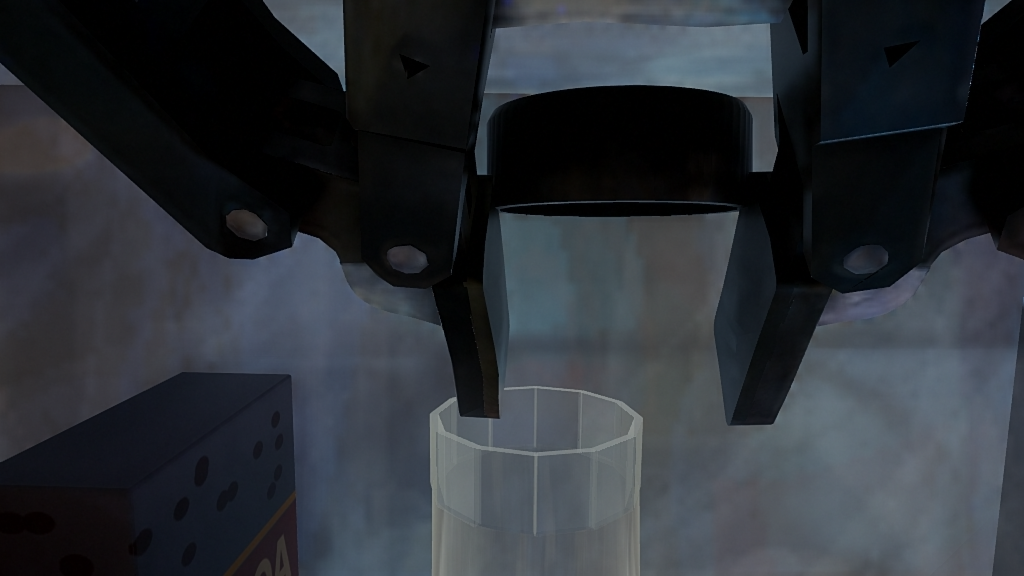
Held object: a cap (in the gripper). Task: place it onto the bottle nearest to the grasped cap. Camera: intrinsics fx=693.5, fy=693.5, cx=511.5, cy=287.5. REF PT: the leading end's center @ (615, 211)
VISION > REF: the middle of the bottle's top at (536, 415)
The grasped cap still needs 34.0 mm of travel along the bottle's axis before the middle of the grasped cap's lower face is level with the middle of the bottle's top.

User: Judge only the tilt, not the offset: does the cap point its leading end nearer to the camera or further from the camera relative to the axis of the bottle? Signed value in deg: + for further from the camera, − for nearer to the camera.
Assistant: -5
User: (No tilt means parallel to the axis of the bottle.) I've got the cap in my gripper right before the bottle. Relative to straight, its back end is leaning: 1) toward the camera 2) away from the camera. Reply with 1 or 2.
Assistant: 2
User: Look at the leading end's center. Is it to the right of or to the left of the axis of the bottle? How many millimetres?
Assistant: Right, 12.2 mm
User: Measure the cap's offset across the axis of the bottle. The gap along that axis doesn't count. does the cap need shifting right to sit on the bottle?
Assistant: no
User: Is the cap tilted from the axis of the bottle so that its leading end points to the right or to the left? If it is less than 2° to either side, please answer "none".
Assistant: none
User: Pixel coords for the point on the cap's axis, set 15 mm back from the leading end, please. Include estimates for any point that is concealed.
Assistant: (616, 115)
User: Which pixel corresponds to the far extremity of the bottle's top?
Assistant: (541, 386)
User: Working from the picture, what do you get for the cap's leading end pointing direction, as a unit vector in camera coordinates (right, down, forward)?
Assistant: [-0.01, 1.00, 0.04]
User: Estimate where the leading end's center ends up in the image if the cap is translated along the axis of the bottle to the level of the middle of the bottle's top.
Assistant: (609, 419)
